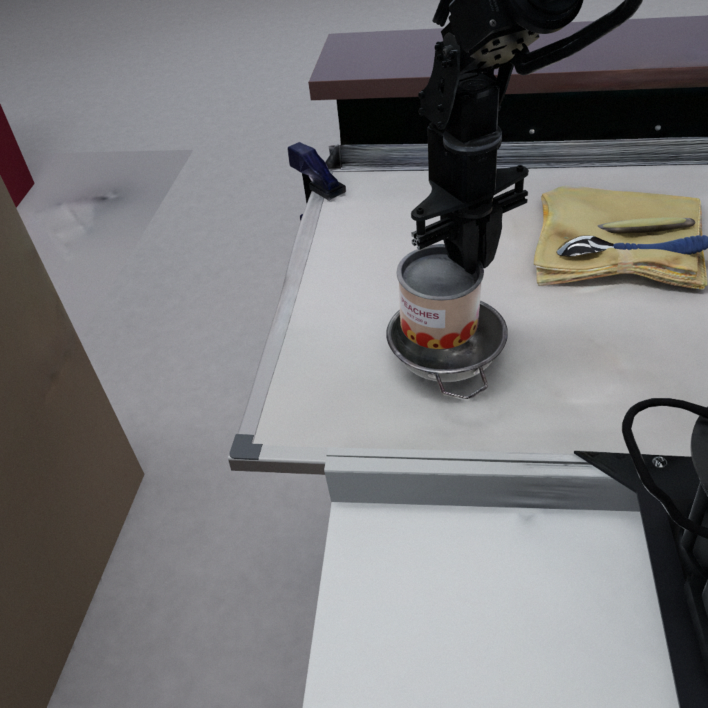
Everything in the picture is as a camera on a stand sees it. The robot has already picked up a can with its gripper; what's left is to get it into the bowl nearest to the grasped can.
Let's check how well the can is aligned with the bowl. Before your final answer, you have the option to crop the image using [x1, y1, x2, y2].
[330, 220, 570, 460]
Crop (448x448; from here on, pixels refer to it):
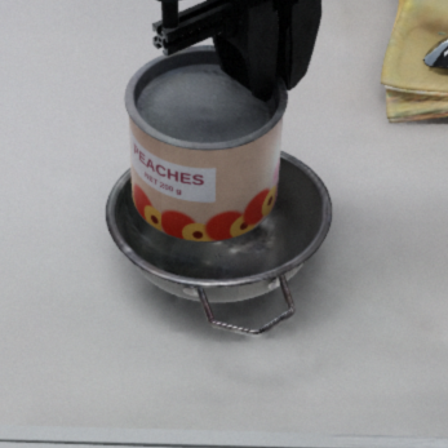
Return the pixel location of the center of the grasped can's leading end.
(204, 191)
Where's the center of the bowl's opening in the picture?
(217, 207)
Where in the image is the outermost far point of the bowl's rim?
(216, 143)
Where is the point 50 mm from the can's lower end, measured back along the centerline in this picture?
(206, 104)
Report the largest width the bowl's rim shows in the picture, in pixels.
204 px
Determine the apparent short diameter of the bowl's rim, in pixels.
134 px
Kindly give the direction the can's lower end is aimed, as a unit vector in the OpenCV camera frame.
[0.07, 0.69, 0.72]
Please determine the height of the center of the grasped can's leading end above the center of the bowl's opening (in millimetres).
4 mm
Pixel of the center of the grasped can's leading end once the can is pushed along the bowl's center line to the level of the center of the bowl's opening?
(204, 197)
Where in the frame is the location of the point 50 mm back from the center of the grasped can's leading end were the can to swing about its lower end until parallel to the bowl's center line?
(202, 99)
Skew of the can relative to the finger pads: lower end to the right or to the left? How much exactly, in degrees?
0 degrees
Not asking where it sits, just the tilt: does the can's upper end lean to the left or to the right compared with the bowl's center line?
right
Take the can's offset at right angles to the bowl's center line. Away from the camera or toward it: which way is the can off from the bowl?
away
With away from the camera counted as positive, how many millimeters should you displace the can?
-7 mm
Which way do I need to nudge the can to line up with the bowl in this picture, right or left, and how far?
Right, 6 mm
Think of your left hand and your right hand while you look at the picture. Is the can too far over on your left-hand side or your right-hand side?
It's too far over on the left-hand side.
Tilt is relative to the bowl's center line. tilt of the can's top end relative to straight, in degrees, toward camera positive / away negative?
+4°
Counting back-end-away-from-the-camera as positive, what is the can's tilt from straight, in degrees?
-4 degrees
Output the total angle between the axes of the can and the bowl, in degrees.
4 degrees
